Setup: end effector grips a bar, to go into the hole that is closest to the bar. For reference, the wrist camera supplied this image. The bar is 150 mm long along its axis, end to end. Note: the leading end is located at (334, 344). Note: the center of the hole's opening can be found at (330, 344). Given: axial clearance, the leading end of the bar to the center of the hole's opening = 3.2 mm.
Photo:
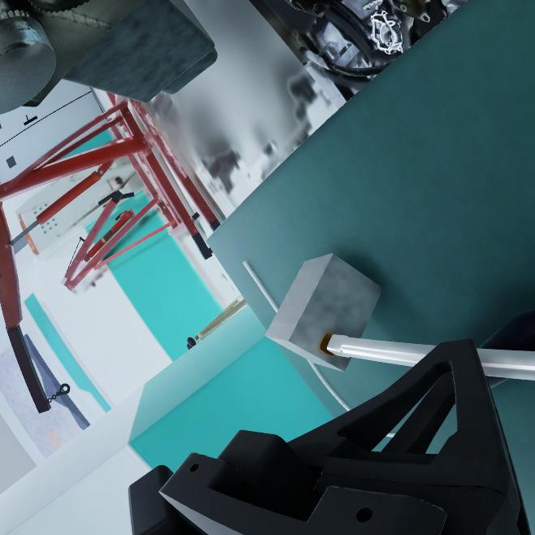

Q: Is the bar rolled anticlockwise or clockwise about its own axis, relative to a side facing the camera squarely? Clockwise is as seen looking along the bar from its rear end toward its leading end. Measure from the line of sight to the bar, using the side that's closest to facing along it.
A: clockwise

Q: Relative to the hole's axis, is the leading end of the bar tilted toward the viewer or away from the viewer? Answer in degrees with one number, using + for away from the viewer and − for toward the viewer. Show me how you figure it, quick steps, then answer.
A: Leading end at (334, 344)
50 mm back along its center line: (403, 354)
If it were straight, that would be at (388, 353)
The difference has a component of 16.4 px away from the viewer
At about 1.81 px/mm, that's 16.4 / 1.81 = 9.1 mm
Its rear end leans asin(9.1 / 50) = 10° that way, so its leading end points toward the viewer
So: -10

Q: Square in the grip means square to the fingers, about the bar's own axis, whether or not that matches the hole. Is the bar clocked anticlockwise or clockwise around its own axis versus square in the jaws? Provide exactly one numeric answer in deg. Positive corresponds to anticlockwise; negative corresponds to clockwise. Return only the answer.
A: +24
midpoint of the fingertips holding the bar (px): (461, 354)
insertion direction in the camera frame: [-0.44, 0.13, 0.89]
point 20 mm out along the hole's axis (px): (348, 347)
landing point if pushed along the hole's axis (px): (331, 344)
